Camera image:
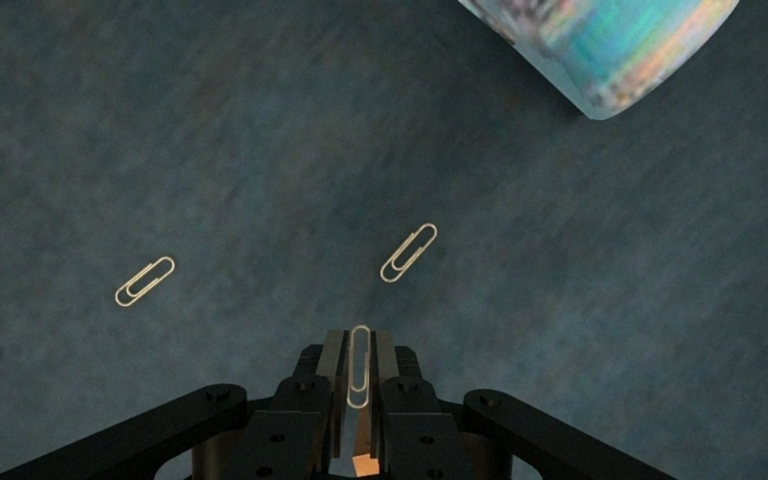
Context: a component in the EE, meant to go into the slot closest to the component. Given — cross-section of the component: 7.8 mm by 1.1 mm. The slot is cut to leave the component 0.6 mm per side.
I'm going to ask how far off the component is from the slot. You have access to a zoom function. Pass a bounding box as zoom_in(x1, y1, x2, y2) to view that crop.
zoom_in(250, 270, 460, 480)
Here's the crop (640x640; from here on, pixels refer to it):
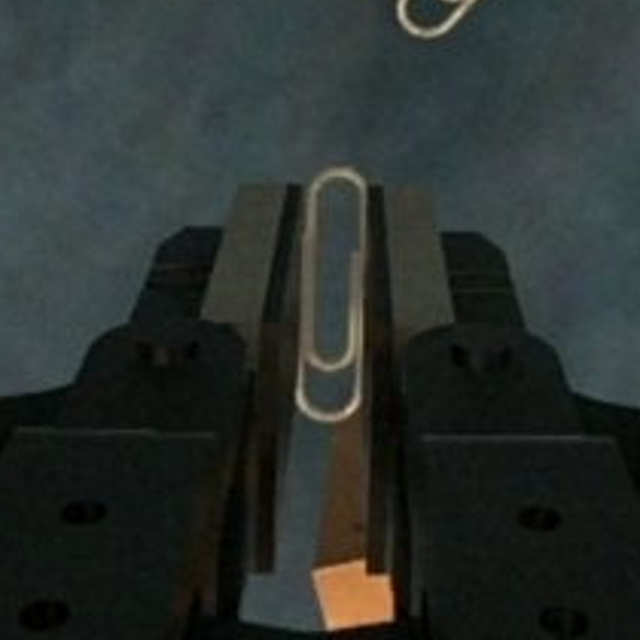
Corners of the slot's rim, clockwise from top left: [346, 525], [421, 509], [421, 520], [344, 536]
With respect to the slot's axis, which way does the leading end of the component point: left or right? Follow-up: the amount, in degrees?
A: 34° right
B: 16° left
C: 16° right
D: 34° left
B
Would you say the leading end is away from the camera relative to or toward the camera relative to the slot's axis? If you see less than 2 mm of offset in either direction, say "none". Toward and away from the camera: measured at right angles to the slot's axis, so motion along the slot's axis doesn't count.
Toward
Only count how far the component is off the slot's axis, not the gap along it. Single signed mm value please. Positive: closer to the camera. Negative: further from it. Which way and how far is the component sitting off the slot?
4.6
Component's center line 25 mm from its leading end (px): [334, 201]
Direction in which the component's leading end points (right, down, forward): [-0.04, 0.98, 0.17]
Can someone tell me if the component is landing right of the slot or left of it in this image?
It's landing left of it.
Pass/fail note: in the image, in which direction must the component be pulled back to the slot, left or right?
Right
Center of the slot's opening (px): [383, 522]
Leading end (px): [328, 421]
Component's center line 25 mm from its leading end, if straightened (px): [269, 207]
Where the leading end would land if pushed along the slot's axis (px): [364, 553]
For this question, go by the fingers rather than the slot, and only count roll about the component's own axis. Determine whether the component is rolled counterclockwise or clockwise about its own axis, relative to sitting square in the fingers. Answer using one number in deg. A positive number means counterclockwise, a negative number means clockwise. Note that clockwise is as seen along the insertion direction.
0
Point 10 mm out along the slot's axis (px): [362, 443]
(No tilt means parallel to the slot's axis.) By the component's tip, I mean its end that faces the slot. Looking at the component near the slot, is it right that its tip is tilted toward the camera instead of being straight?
No
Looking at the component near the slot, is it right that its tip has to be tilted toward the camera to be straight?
Yes
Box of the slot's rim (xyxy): [344, 509, 421, 536]
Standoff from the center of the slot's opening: 16.1 mm
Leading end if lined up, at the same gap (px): [348, 394]
